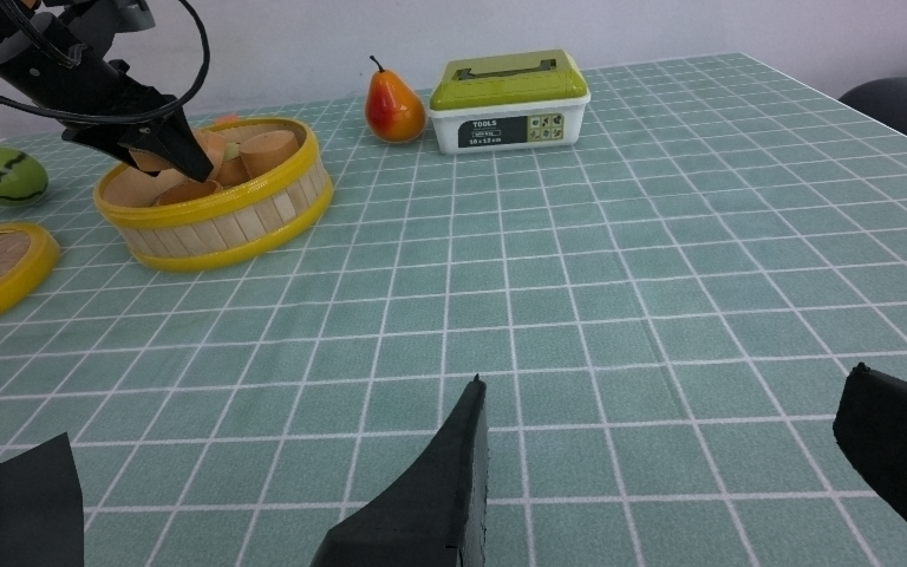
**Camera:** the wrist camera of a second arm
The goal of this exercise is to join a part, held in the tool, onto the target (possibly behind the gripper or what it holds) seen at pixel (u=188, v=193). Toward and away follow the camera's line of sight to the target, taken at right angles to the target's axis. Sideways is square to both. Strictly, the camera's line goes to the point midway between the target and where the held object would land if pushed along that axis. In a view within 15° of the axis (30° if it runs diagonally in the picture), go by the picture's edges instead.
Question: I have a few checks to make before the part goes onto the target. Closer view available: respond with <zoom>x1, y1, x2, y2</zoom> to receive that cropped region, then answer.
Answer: <zoom>120, 90, 280, 250</zoom>
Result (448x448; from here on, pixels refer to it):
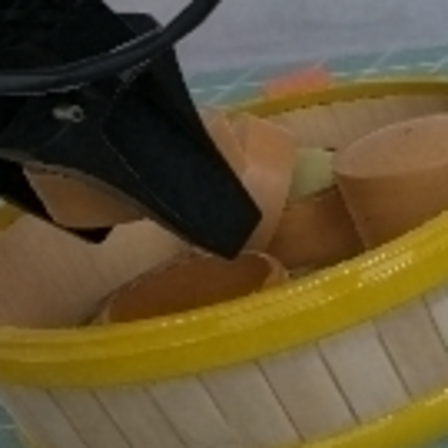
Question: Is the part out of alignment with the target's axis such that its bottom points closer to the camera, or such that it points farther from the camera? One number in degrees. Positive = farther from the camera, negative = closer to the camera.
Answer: -1
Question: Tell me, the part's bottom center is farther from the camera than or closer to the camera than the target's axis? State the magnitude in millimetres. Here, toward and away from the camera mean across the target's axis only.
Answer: Can't tell exactly from this view: somewhere between 7 mm closer and 6 mm farther. I'd look again from closer, or from another side.
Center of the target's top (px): [191, 289]
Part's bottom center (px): [153, 188]
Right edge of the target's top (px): [274, 259]
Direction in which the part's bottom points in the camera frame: [0.11, 0.77, 0.63]
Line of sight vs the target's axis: 70 degrees
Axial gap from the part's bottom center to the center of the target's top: 35 mm
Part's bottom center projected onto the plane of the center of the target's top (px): [206, 279]
